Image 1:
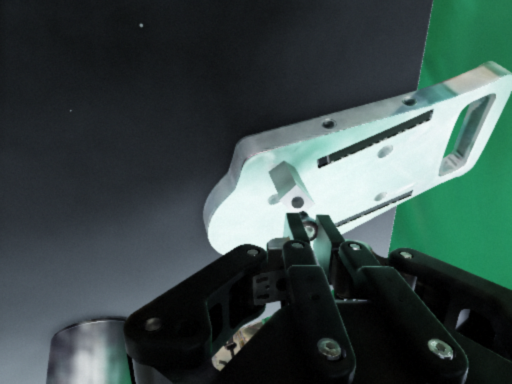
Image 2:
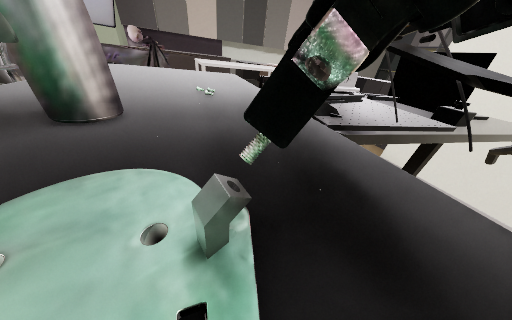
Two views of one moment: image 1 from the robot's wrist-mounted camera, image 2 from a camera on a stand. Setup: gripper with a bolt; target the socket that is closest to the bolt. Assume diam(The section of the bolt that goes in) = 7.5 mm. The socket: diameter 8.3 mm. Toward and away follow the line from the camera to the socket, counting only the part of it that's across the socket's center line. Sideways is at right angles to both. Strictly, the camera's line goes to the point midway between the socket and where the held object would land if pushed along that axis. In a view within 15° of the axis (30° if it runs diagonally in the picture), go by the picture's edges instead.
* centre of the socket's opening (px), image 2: (233, 186)
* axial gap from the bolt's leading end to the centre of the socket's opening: 14.7 mm

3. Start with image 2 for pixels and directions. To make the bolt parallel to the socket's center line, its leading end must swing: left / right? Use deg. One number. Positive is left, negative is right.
-1
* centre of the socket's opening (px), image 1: (297, 202)

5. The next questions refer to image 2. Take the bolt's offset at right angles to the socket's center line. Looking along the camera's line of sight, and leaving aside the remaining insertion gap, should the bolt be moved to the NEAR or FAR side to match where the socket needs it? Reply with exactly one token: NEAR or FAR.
FAR
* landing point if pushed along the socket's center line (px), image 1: (299, 209)
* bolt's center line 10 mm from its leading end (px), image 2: (259, 143)

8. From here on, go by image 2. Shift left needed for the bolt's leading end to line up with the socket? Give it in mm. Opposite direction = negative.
-4.1

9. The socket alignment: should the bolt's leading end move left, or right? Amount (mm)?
4.1 mm right
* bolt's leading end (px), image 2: (245, 159)
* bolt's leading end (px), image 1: (302, 216)
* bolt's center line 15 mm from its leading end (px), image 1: (306, 225)

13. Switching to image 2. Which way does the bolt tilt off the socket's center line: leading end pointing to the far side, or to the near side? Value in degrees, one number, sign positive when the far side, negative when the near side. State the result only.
-1
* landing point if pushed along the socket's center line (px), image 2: (226, 182)
